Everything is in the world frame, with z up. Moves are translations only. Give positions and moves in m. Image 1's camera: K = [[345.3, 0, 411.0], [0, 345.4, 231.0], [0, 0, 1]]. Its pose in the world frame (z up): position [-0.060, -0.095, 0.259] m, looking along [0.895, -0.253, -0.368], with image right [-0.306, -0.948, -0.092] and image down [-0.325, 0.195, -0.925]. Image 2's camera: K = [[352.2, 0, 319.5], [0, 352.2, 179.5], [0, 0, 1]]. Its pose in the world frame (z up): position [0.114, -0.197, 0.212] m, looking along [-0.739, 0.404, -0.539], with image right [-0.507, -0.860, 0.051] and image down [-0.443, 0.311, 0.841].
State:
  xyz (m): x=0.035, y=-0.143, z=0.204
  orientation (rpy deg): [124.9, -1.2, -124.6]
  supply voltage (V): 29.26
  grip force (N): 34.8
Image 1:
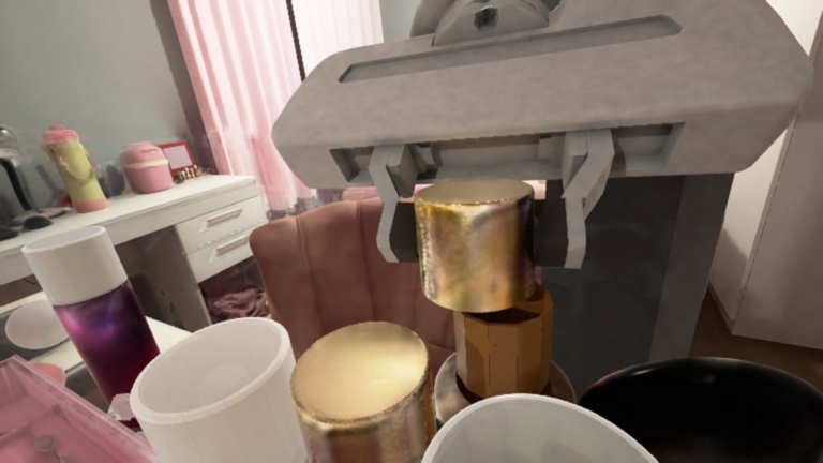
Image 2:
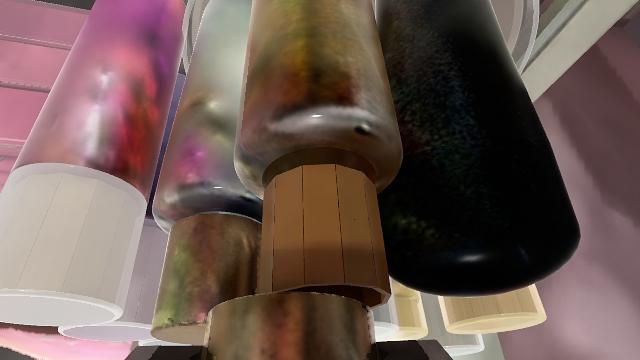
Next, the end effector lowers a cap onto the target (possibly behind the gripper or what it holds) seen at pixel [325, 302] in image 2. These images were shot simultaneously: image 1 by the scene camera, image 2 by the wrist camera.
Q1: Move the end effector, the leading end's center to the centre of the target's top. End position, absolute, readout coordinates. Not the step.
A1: x=0.028, y=-0.149, z=0.200
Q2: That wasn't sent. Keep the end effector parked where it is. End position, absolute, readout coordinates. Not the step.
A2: x=0.035, y=-0.143, z=0.204
